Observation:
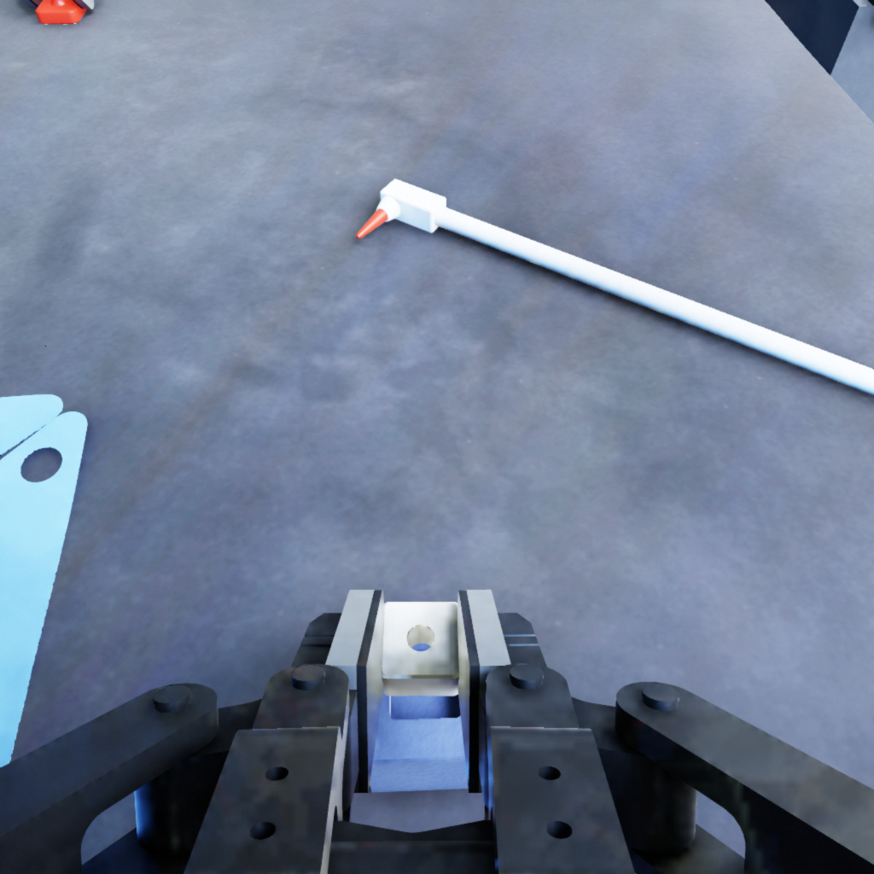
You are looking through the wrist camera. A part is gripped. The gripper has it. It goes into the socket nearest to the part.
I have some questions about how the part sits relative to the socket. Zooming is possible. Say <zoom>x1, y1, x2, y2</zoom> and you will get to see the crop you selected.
<zoom>340, 600, 530, 790</zoom>
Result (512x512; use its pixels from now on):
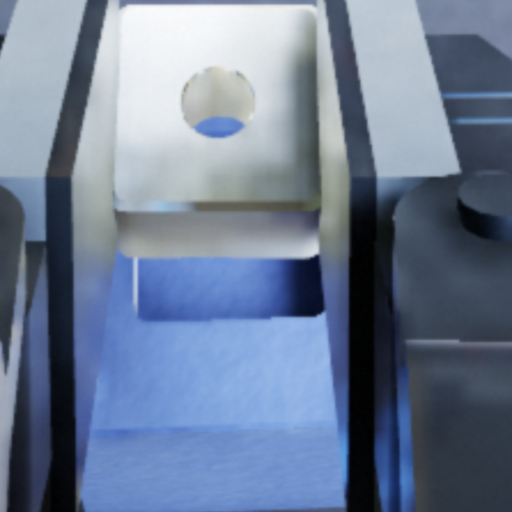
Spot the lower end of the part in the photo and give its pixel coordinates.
[220, 158]
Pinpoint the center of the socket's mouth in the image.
[229, 222]
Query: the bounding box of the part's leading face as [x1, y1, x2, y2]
[114, 61, 324, 260]
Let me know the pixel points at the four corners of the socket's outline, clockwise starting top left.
[134, 134], [318, 127], [329, 315], [134, 323]
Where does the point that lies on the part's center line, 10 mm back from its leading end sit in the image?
[218, 111]
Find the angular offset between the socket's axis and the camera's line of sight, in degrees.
20
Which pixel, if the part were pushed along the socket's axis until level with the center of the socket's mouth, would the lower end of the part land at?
[224, 254]
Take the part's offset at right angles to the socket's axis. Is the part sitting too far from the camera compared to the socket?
No
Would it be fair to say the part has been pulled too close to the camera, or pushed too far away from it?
pulled
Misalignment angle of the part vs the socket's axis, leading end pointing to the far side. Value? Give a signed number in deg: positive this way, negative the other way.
1
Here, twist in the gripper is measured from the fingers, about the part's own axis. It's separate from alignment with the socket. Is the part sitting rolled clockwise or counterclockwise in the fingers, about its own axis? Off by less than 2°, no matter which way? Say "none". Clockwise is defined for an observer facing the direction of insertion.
none
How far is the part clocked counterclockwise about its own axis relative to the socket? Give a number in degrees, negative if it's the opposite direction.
-2
